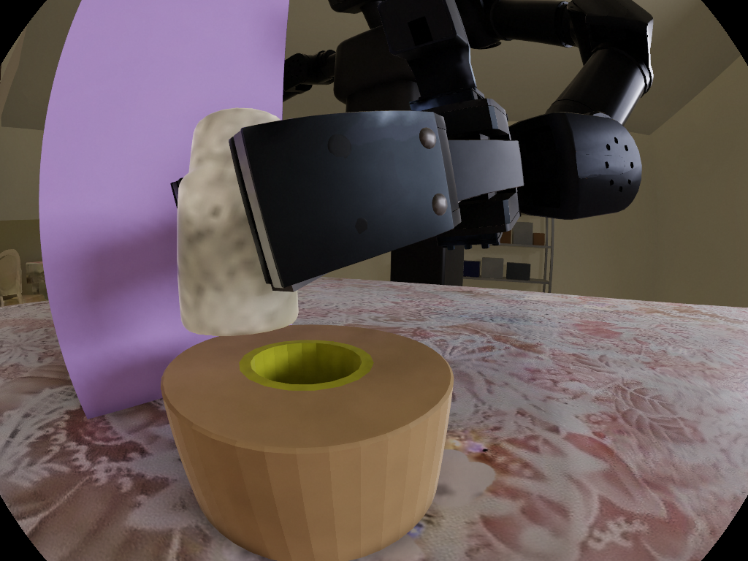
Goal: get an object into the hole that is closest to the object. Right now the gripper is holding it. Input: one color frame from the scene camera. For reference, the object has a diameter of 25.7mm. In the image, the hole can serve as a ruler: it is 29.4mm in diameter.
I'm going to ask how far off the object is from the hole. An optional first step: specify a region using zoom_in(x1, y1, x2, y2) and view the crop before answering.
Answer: zoom_in(0, 80, 450, 530)
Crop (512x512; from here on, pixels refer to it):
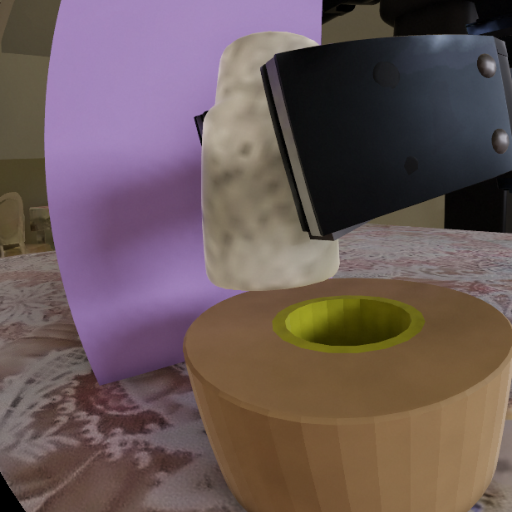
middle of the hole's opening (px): (348, 318)
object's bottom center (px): (273, 277)
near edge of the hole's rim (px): (357, 345)
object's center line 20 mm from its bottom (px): (268, 171)
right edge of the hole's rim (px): (409, 313)
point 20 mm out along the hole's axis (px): (345, 233)
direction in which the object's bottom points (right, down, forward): [0.03, 1.00, 0.06]
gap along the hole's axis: 13.2 mm
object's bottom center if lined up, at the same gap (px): (346, 263)
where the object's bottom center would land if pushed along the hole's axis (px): (279, 340)
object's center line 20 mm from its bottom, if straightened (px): (271, 170)
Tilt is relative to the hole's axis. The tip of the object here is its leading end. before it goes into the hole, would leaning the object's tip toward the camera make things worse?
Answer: yes
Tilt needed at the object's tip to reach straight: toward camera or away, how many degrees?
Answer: Away, 3°
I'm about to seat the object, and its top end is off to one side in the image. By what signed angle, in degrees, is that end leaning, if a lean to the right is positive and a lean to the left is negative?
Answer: -2°
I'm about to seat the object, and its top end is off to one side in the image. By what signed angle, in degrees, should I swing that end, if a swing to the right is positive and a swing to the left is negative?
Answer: 2°
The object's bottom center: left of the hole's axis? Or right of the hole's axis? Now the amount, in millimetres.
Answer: 15.3 mm left
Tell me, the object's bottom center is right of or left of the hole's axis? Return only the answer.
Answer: left
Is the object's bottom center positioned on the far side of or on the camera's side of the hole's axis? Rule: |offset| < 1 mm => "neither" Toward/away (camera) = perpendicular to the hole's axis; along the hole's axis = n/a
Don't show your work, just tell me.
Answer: camera's side
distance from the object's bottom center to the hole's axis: 18.6 mm
